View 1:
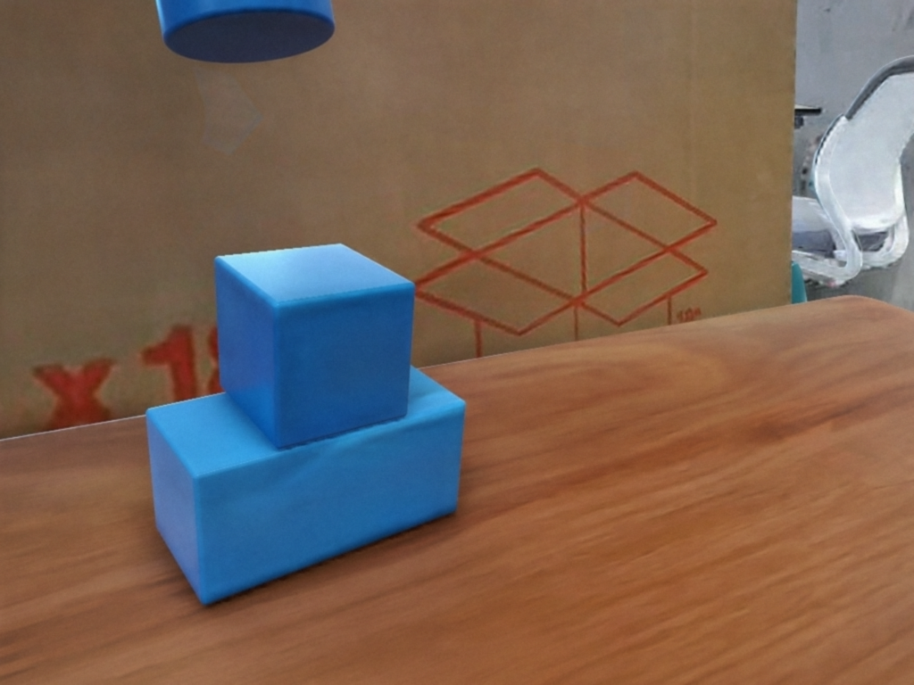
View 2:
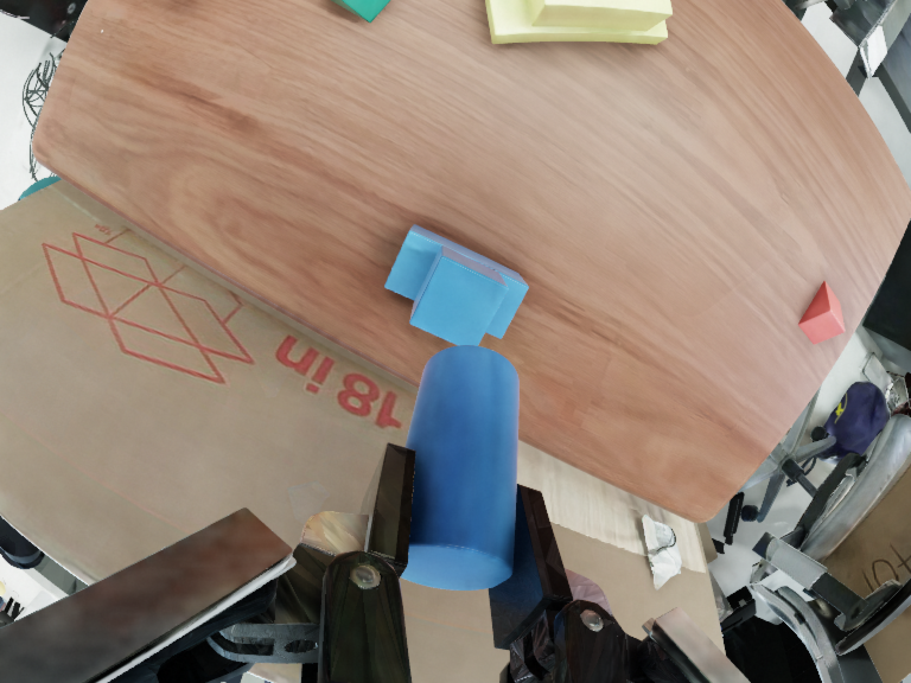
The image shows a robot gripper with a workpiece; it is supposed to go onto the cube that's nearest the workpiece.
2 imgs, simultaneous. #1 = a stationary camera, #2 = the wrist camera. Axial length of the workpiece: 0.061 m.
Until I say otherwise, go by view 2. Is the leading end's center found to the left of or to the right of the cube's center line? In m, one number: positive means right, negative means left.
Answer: +0.0006
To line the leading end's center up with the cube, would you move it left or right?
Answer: left
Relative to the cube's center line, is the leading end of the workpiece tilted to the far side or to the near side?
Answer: near side
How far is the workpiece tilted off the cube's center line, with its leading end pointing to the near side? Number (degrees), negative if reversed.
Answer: +18
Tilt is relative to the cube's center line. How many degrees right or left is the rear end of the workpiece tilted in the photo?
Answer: 11° left.
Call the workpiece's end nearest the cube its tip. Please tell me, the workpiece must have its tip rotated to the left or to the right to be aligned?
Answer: To the left.
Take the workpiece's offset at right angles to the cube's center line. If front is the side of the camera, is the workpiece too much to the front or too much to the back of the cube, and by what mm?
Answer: Too much to the back, 12.2 mm.
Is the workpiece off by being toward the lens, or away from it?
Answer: Away from the lens, 12.2 mm.
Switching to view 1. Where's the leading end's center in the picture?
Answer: [252, 40]
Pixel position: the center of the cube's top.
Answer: [313, 269]
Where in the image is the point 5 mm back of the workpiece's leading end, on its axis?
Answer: [247, 11]
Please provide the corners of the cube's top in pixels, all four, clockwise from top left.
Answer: [211, 255], [342, 242], [418, 283], [274, 304]
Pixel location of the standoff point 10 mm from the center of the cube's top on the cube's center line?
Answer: [313, 218]
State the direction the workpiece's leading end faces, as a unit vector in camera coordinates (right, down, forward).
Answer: [0.14, 0.98, 0.11]
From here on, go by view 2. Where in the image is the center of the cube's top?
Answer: [458, 306]
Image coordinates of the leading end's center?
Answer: [470, 380]
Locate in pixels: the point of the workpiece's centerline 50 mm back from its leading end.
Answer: [450, 529]
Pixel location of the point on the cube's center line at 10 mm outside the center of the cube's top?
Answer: [459, 313]
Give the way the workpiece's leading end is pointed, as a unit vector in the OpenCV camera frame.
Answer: [0.12, -0.64, 0.76]
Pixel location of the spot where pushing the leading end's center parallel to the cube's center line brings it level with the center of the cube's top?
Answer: [464, 335]
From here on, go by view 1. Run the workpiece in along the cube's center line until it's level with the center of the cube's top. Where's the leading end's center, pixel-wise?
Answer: [256, 259]
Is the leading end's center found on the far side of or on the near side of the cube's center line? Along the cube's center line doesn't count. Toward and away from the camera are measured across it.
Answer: far side
